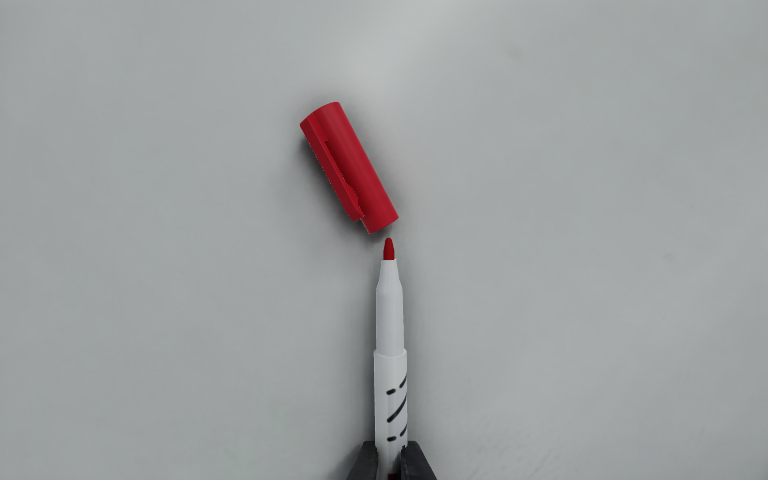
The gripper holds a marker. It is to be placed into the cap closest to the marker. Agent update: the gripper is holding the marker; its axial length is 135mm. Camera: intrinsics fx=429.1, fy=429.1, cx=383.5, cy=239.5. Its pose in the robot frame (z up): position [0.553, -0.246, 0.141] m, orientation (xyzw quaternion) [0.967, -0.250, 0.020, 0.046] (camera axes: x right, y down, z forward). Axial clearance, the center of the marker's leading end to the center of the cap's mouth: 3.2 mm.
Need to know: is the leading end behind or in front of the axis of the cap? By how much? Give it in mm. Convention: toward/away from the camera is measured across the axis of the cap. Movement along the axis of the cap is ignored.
Hard to tell from this view: probably between 18.0 mm in front and 1.0 mm in front. A closer look or another angle would help.
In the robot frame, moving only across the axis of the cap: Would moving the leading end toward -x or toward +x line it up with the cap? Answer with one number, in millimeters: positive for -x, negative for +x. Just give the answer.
-0.8
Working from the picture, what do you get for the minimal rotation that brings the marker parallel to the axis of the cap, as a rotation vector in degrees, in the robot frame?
[-1, 0, 28]
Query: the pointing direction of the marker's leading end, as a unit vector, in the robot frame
[0.47, 0.88, 0.02]
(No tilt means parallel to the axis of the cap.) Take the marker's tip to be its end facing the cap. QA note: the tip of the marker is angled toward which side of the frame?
Right
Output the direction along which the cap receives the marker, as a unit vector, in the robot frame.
[0.00, 1.00, 0.01]
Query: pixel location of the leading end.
(388, 237)
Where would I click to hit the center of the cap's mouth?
(384, 225)
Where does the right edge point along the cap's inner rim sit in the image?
(397, 218)
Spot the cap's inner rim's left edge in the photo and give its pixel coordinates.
(371, 233)
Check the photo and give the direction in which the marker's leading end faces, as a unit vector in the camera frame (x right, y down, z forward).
[-0.01, -0.99, -0.10]
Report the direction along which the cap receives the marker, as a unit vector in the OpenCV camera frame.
[-0.48, -0.87, -0.10]
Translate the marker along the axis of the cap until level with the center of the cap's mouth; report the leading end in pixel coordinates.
(383, 228)
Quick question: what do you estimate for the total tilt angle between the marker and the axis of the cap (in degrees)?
28 deg
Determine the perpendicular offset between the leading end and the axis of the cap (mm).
6.5 mm
